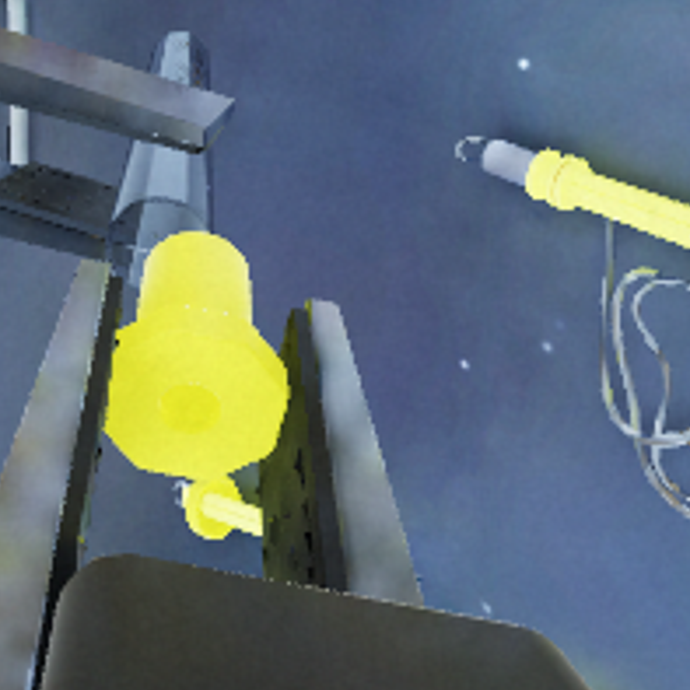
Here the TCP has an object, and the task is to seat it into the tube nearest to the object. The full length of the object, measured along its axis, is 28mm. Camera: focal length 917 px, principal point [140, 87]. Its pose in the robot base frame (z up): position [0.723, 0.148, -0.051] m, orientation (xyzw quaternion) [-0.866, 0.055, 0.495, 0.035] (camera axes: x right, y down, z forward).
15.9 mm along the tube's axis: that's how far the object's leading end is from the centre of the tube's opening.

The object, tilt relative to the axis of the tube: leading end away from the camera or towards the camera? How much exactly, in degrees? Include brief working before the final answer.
If it were straight, the object would be seen about 26° from end-on
It's seen about 35° from end-on
Its back end leans 35 - 26 = 9° away from the camera, so its leading end points towards the camera
=> 9° towards
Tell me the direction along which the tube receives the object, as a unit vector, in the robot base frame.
[-0.76, 0.36, -0.55]
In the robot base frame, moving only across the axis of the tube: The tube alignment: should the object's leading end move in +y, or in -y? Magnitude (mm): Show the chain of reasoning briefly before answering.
Move right ≈ -6.2 mm, along [0.54, -0.13, -0.83]
Move away from the camera ≈ 3.5 mm, along [-0.37, -0.92, -0.10]
y: -6.2 × -0.13 + 3.5 × -0.92 = -2.4 mm
=> 2.4 mm -y
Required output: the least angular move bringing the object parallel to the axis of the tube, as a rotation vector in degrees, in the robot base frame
[-5, 2, 8]
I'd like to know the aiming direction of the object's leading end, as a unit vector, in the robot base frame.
[-0.68, 0.50, -0.53]
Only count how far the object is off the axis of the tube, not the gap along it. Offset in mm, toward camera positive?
3.5 mm
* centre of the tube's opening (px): [159, 249]
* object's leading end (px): [196, 275]
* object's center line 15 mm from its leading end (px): [193, 339]
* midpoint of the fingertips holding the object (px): [192, 359]
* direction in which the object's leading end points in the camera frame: [0.08, -0.40, 0.91]
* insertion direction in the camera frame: [0.07, -0.25, 0.96]
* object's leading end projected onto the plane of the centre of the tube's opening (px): [196, 232]
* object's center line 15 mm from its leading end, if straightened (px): [195, 324]
